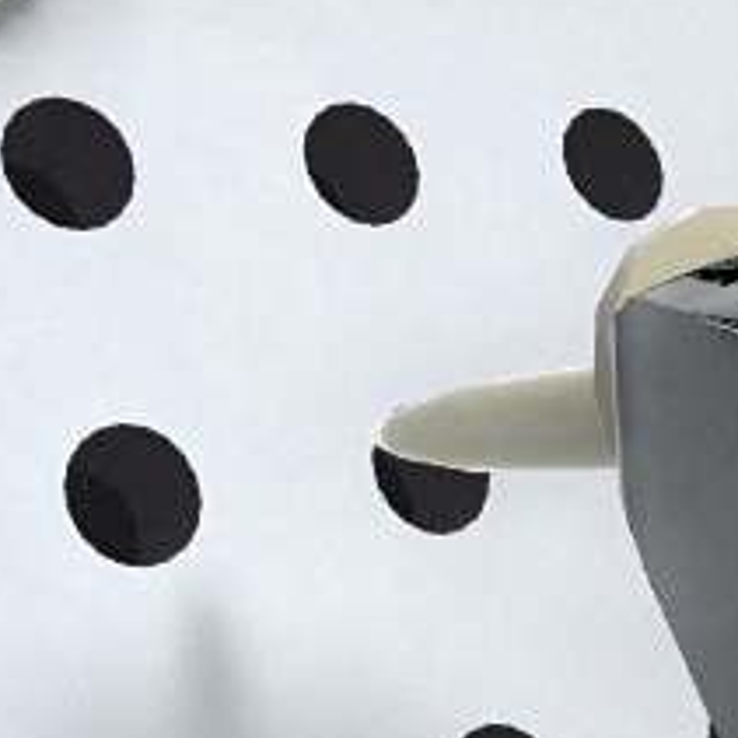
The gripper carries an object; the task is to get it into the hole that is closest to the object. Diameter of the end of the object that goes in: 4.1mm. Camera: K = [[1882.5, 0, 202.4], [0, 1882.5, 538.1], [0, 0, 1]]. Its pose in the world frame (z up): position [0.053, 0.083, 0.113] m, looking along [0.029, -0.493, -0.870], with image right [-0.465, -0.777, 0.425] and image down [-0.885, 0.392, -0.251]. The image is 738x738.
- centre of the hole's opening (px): (133, 494)
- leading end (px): (358, 437)
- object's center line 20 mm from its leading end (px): (585, 419)
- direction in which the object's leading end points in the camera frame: [-0.53, 0.00, 0.85]
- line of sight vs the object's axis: 37°
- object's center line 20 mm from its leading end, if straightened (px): (546, 323)
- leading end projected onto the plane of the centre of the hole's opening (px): (235, 510)

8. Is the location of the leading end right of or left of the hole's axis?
right

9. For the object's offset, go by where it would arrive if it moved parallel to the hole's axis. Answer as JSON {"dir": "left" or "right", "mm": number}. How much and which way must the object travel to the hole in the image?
{"dir": "left", "mm": 7.7}

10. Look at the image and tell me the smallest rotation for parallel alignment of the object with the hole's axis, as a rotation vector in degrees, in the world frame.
[0, 16, 0]

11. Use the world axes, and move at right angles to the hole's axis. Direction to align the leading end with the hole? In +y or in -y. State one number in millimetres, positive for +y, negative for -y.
+6.6

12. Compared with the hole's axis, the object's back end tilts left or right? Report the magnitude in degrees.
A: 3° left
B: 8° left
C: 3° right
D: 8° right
D

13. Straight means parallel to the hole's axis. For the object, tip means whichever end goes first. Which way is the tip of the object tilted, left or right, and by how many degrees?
Left, 8 degrees

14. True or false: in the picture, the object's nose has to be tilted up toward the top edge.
False

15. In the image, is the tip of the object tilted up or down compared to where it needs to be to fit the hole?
up

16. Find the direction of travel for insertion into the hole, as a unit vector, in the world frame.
[0.00, 0.00, -1.00]
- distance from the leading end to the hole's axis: 7.7 mm
